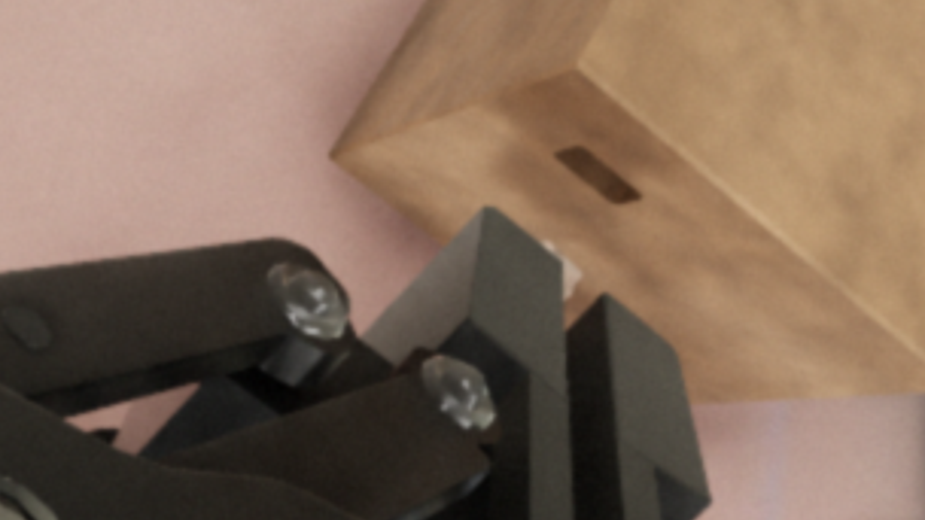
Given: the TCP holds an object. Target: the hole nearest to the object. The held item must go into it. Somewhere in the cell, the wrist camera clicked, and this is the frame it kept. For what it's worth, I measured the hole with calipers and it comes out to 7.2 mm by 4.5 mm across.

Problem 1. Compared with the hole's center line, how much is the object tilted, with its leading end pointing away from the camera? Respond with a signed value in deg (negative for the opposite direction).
0.4
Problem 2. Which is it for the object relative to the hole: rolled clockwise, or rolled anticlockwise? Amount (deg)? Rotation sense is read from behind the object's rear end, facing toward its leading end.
clockwise, 1.8°
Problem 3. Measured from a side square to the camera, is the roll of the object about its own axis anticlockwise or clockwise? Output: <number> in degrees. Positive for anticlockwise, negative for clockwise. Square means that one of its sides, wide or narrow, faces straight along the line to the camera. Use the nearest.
-25.2
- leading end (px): (561, 256)
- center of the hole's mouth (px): (597, 175)
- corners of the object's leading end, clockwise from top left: (538, 239), (548, 238), (585, 273), (574, 274)
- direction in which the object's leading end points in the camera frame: [0.50, -0.70, 0.50]
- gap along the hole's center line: 8 mm
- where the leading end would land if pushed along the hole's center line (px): (602, 178)
